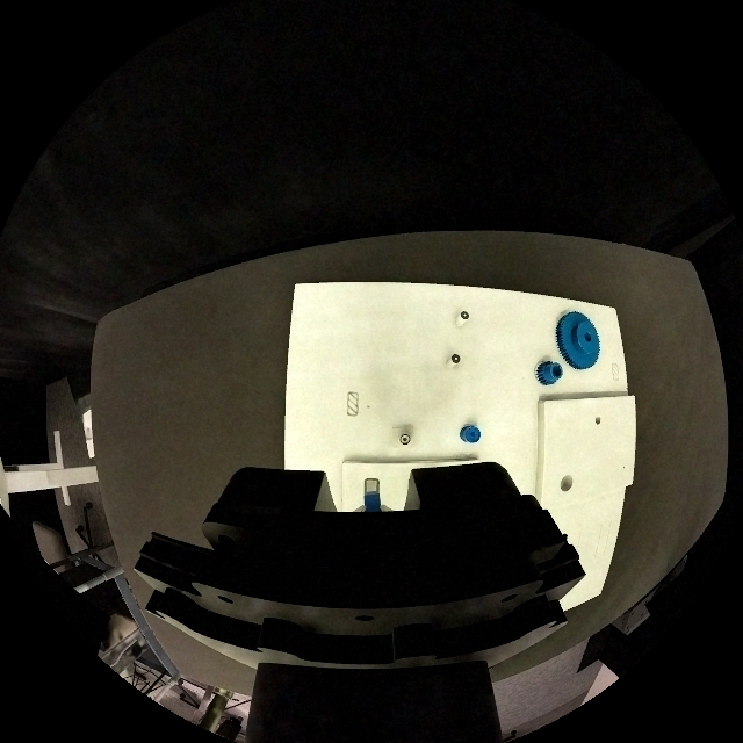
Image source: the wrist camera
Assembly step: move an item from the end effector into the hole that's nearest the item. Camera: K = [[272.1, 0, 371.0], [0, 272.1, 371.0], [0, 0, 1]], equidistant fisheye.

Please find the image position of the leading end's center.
(373, 503)
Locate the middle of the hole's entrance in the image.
(371, 492)
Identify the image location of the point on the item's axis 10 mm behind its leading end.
(373, 509)
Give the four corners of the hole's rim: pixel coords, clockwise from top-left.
(367, 480), (376, 481), (376, 503), (367, 503)
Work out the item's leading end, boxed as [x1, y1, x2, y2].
[366, 490, 380, 516]
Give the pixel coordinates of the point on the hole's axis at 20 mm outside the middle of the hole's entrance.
(371, 499)
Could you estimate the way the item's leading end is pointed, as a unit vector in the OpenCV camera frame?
[-0.01, 0.10, 0.99]
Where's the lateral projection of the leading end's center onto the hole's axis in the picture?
(371, 510)
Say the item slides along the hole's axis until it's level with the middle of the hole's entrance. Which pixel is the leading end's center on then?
(373, 487)
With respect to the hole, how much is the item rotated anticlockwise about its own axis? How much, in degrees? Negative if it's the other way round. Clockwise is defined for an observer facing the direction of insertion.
+7.8
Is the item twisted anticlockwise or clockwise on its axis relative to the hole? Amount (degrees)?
anticlockwise, 7.8 deg
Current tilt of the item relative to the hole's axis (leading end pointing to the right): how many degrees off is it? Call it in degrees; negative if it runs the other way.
-1.3
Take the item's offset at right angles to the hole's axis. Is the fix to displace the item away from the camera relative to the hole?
Yes
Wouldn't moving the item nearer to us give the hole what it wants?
No
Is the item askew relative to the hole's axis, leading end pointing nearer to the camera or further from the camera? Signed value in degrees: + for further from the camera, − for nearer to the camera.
-3.5
